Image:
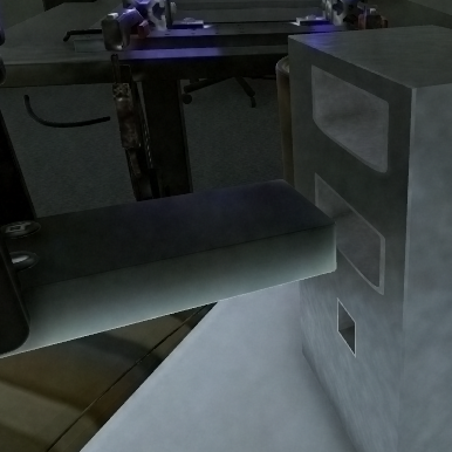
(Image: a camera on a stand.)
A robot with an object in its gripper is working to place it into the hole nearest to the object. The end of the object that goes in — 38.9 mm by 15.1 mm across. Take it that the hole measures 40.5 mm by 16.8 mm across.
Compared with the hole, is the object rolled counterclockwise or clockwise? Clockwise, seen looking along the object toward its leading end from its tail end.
Counterclockwise
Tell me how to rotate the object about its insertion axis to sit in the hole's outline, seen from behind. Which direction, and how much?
Clockwise, 4 degrees
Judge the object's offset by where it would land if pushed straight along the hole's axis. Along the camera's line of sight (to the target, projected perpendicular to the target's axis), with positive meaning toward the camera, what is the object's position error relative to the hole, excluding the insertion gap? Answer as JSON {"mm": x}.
{"mm": -3.2}
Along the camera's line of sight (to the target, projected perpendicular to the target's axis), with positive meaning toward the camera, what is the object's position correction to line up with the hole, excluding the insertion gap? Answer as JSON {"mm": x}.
{"mm": 3.2}
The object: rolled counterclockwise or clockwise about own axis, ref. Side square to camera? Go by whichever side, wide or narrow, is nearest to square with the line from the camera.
Clockwise
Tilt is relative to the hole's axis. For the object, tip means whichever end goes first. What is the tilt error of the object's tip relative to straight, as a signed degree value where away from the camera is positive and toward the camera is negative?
+3°
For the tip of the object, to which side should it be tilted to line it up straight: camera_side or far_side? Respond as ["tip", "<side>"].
["tip", "camera_side"]
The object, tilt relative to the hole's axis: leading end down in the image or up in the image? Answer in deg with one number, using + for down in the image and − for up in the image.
1
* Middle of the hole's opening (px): [345, 230]
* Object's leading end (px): [308, 222]
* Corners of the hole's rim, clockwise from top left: [317, 177], [380, 237], [379, 293], [318, 224]
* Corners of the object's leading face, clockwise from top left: [283, 177], [338, 222], [339, 276], [284, 221]
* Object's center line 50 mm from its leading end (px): [117, 261]
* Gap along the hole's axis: 9.2 mm
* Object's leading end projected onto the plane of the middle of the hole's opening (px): [338, 215]
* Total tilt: 3°
